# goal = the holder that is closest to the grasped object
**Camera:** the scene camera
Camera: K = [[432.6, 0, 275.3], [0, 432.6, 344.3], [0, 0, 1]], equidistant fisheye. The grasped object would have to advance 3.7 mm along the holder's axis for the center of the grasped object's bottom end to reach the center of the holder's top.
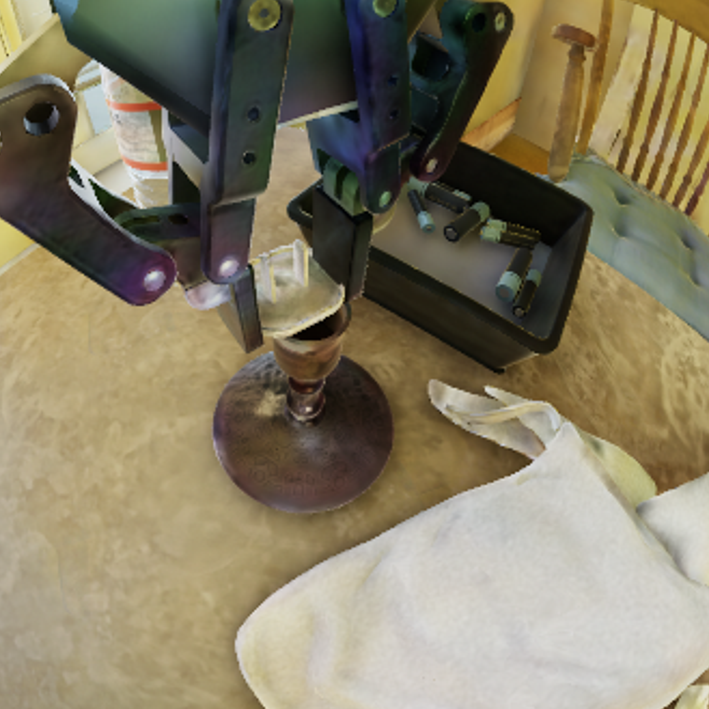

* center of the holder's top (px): (308, 310)
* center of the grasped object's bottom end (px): (285, 291)
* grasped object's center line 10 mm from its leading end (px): (284, 270)
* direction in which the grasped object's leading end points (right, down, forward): [0.05, 0.56, 0.83]
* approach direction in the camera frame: [0.03, 0.57, 0.82]
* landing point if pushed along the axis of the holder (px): (285, 298)
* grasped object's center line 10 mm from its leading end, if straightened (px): (285, 270)
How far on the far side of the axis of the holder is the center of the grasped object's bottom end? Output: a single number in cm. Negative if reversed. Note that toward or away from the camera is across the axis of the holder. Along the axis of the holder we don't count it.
0.5
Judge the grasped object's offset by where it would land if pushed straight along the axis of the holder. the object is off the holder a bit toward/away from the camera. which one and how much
away, 5 mm
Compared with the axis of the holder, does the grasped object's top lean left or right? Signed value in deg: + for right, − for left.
-1
